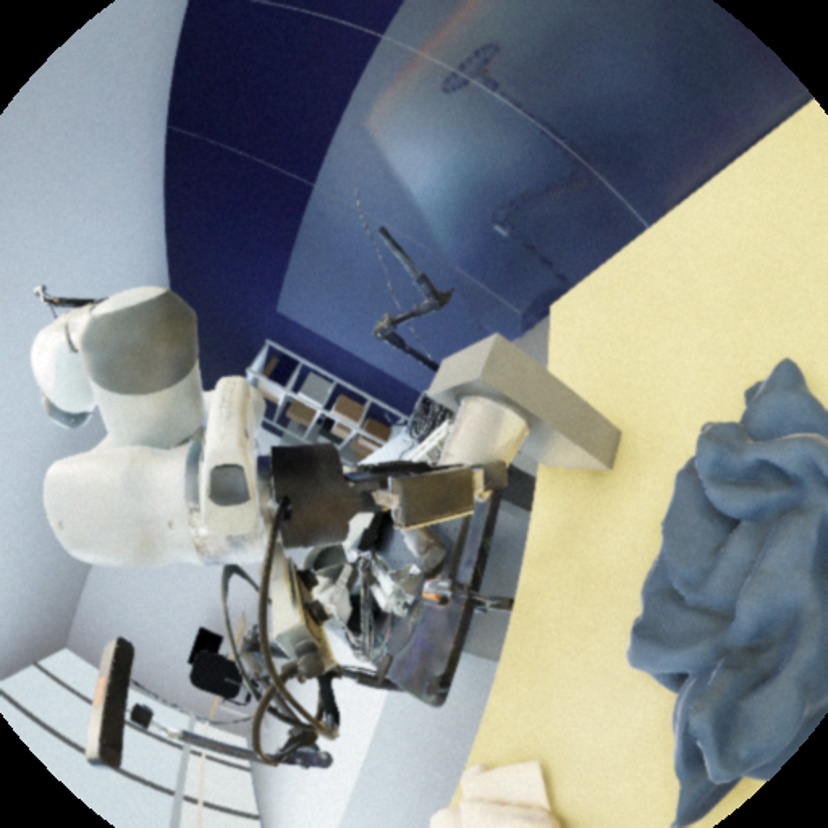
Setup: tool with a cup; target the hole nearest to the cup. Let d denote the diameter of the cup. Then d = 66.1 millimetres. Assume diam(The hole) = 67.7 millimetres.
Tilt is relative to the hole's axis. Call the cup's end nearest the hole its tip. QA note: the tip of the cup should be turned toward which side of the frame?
Left
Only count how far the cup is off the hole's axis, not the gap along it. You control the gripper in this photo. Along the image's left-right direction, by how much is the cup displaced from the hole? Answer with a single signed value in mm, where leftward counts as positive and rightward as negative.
-3.7 mm
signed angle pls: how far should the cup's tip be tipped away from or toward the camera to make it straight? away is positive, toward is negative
-3°
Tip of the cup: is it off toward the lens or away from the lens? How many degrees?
Away from the lens, 3°
